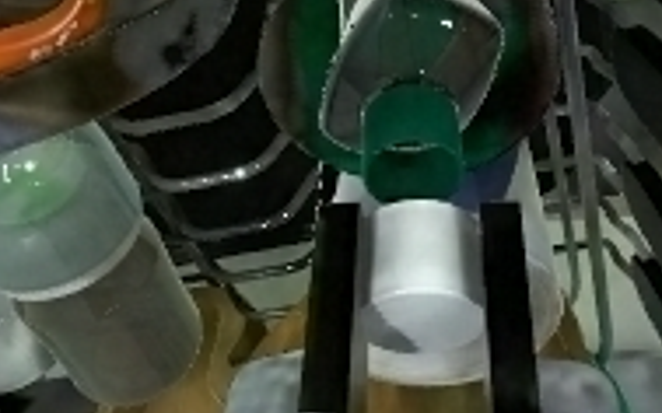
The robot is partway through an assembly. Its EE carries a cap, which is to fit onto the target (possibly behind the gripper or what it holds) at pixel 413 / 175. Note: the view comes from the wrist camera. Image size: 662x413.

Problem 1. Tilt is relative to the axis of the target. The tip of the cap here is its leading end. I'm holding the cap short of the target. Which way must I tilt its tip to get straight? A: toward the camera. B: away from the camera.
B
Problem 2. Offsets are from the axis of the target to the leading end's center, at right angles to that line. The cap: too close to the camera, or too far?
Too far
